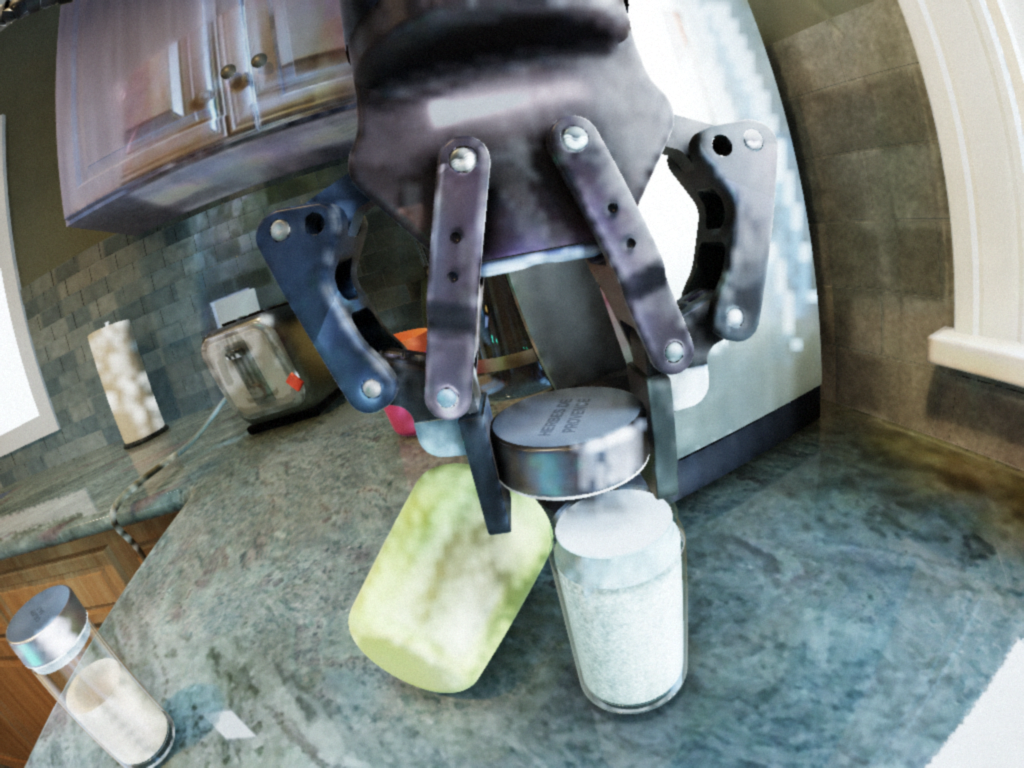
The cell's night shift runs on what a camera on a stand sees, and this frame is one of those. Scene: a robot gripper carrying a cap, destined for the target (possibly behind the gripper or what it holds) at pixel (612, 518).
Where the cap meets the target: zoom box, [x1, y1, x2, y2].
[440, 350, 770, 680]
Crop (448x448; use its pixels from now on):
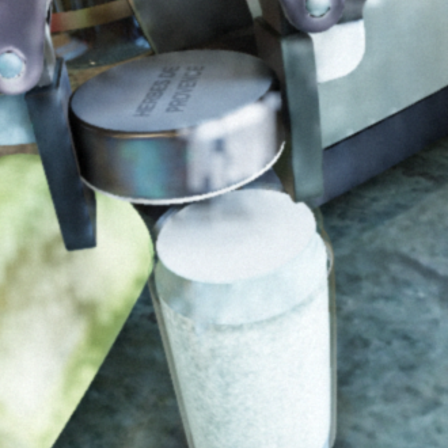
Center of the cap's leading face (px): [180, 147]
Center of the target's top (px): [234, 228]
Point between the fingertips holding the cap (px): [190, 213]
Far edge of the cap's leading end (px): [174, 106]
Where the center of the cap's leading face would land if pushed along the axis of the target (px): [197, 232]
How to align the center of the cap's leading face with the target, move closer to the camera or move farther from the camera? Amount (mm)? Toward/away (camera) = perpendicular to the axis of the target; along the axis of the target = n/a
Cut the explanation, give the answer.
1.3 mm closer
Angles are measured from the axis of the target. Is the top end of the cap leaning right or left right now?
Right
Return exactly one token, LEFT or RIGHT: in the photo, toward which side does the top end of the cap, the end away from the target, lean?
RIGHT
